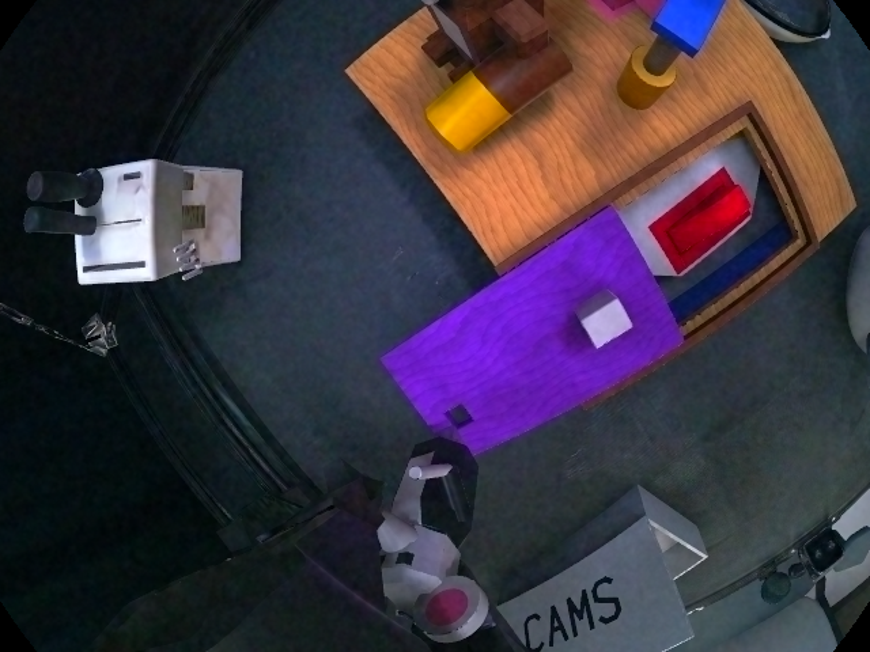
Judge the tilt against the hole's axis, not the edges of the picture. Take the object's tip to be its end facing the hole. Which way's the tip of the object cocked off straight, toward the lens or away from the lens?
Away

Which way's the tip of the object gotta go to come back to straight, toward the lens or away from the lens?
Toward

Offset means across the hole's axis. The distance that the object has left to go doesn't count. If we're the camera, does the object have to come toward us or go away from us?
away from us

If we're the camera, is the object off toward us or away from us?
toward us

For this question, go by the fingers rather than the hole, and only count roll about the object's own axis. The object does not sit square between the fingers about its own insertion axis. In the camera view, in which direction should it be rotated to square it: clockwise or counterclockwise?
Counterclockwise

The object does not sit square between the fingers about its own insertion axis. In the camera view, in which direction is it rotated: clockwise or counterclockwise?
Clockwise

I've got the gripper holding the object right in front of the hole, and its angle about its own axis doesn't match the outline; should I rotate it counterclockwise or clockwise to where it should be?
Rotate it 8° counterclockwise.

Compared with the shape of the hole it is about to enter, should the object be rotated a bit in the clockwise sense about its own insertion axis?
No

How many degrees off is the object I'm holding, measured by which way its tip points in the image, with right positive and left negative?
-6°
